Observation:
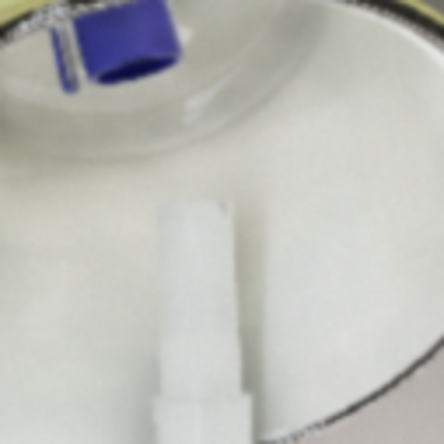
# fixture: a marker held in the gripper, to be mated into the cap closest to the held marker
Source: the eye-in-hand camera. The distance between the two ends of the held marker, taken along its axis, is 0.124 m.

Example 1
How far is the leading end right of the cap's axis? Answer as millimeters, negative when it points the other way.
+3.2
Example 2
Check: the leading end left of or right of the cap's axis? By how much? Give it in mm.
3.2 mm right
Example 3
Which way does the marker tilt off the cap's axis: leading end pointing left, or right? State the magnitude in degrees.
12 deg right
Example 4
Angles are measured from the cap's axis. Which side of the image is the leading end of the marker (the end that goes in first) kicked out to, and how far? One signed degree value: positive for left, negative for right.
-12°
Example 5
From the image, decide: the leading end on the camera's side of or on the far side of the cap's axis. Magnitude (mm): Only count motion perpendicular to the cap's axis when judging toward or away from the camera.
Can't tell exactly from this view: somewhere between 7.0 mm to the camera's side and 4.0 mm to the far side. I'd look again from closer, or from another side.
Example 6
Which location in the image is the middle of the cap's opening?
(136, 70)
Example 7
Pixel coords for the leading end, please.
(193, 204)
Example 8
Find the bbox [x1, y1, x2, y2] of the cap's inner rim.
[95, 56, 176, 83]
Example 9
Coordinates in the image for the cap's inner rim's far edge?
(139, 78)
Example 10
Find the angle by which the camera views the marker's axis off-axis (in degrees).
86
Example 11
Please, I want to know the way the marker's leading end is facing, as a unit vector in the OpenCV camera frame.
[-0.04, -1.00, 0.02]
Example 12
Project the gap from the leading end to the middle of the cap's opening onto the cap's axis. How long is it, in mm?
22.7 mm
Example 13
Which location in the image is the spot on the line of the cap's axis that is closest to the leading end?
(173, 209)
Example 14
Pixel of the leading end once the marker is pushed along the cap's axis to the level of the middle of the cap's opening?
(156, 65)
